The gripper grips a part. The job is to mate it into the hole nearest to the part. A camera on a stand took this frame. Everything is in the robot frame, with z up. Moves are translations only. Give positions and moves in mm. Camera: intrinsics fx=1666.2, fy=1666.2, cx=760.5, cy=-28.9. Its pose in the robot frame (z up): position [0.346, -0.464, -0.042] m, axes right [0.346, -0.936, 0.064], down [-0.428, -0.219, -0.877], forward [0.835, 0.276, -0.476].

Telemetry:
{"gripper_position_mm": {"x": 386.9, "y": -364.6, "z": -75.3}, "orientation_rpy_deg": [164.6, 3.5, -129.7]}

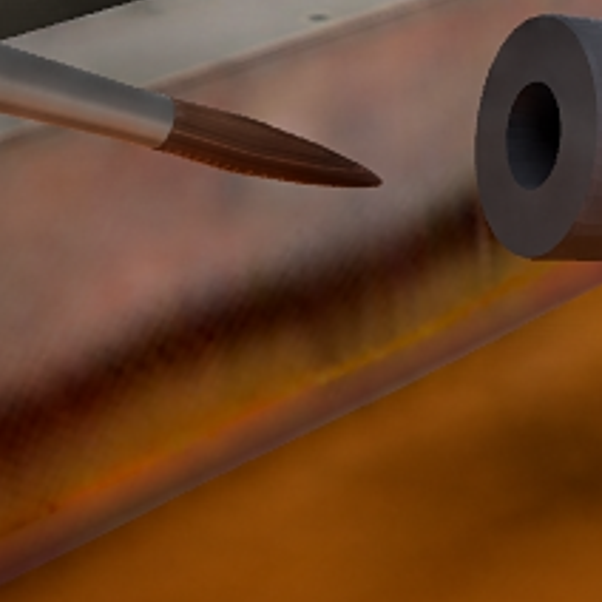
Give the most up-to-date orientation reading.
[164.6, 3.5, -129.7]
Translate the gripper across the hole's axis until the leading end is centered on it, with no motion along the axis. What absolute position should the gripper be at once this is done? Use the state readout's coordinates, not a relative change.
{"x": 389.3, "y": -363.7, "z": -71.7}
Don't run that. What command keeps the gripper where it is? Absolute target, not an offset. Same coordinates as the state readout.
{"x": 386.9, "y": -364.6, "z": -75.3}
